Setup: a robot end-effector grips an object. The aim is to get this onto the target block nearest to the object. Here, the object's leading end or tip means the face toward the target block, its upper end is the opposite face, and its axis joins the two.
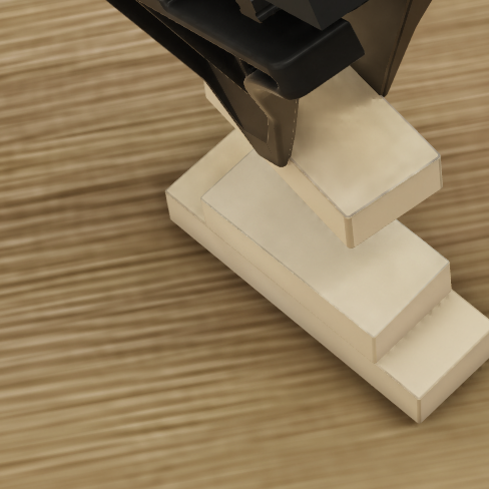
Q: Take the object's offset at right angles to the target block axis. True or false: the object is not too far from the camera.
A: False
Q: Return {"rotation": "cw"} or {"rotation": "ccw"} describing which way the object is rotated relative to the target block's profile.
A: {"rotation": "cw"}
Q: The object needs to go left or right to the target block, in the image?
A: Left
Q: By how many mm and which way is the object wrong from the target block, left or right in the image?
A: 1.4 mm right
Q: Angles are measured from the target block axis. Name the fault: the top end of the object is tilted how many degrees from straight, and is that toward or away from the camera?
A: 3 degrees away from the camera
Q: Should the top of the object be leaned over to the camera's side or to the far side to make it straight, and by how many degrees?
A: To the camera's side, 3 degrees.
